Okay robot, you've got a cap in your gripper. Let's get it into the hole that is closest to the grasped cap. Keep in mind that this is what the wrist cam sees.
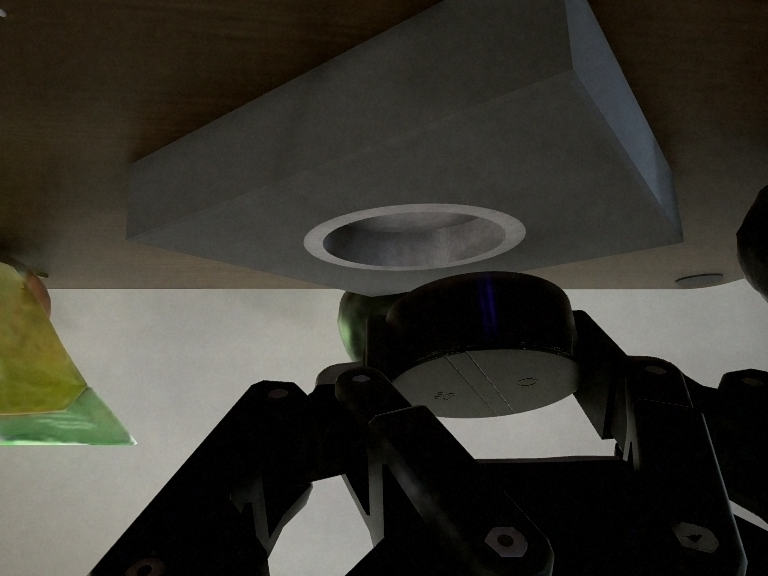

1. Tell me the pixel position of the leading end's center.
(476, 319)

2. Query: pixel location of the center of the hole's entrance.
(413, 243)

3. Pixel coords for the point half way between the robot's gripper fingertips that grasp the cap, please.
(471, 338)

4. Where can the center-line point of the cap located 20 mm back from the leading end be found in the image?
(483, 381)

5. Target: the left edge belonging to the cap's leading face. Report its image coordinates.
(386, 326)

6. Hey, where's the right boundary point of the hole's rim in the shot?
(505, 237)

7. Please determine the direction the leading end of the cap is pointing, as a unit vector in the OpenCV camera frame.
[-0.02, -0.86, 0.52]

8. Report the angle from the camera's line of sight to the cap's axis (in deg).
63°

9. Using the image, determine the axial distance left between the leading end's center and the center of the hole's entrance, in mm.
25.8 mm

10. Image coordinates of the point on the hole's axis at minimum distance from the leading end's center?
(417, 323)

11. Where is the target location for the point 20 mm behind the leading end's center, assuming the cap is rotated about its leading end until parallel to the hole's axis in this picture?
(480, 386)

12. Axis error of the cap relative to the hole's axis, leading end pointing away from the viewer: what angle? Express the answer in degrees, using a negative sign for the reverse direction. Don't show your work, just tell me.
19

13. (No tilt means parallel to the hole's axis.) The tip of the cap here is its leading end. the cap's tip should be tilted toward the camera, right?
yes

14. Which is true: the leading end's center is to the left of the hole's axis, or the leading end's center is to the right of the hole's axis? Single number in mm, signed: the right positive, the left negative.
18.0

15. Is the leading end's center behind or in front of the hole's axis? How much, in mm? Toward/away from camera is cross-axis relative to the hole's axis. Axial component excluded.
in front, 0.6 mm
